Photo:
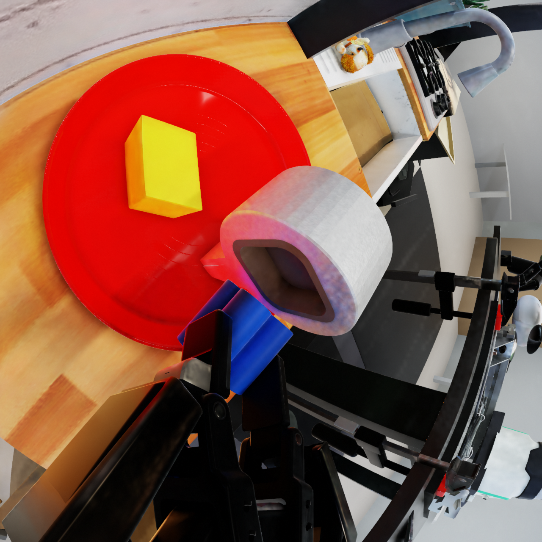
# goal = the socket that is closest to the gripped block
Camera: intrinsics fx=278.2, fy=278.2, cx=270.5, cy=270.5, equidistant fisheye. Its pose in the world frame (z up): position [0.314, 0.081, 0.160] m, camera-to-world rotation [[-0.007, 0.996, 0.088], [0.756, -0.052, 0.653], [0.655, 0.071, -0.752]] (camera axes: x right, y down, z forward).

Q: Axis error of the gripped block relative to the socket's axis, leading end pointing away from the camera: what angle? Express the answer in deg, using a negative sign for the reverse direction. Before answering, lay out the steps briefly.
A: If it were straight, the gripped block would be seen about 70° from end-on
It's seen about 86° from end-on
Its back end leans 86 - 70 = 16° farther from the camera, so its leading end points closer to the camera
Answer: -16
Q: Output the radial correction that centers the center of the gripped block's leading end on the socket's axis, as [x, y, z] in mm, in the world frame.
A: [-9.5, -7.5, 17.1]
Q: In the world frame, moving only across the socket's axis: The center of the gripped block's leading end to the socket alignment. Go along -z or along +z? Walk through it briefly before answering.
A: Move right ≈ 0.2 mm, along [0.64, 0.50, 0.58]
Move farther from the camera ≈ -21.0 mm, along [0.46, 0.36, -0.81]
z: 0.2 × 0.58 + -21.0 × -0.81 = 17.1 mm
Answer: +z
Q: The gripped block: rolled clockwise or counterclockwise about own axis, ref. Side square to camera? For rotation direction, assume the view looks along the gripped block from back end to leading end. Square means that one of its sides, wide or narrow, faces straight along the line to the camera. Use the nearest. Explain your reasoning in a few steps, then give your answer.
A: Across its leading end, its midline runs from [235, 283] to [280, 325]
Square to the camera, that would run from [232, 282] to [287, 329]
So it's rolled about 33° clockwise
Answer: Clockwise
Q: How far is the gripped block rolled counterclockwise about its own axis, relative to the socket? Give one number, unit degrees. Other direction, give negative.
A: +4
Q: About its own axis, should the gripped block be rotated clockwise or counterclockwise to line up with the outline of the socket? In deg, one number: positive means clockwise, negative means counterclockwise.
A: +4
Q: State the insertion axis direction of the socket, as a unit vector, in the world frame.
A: [-0.62, 0.78, 0.00]
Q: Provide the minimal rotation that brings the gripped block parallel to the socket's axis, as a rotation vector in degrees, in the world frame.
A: [-10, -8, -9]
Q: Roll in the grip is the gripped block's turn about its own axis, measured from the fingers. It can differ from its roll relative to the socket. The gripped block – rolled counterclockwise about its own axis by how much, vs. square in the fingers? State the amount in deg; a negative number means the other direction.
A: +4
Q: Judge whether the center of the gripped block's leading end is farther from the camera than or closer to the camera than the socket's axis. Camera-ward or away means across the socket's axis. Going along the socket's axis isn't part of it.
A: Farther
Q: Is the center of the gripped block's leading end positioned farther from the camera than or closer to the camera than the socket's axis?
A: Farther
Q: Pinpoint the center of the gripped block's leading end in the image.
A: [259, 306]
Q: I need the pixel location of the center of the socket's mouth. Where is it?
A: [281, 281]
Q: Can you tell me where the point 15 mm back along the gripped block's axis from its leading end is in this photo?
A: [239, 329]
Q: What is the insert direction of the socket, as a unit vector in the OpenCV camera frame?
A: [0.60, -0.66, 0.46]
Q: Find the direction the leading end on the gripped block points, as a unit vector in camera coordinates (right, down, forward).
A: [0.64, -0.74, 0.20]
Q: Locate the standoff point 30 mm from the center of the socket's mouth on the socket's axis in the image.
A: [236, 333]
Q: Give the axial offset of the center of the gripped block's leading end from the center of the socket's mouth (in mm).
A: 7.4 mm
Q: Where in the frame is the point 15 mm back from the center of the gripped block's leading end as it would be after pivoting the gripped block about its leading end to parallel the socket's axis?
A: [240, 328]
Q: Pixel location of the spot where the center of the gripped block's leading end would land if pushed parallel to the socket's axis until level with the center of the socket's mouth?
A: [268, 296]
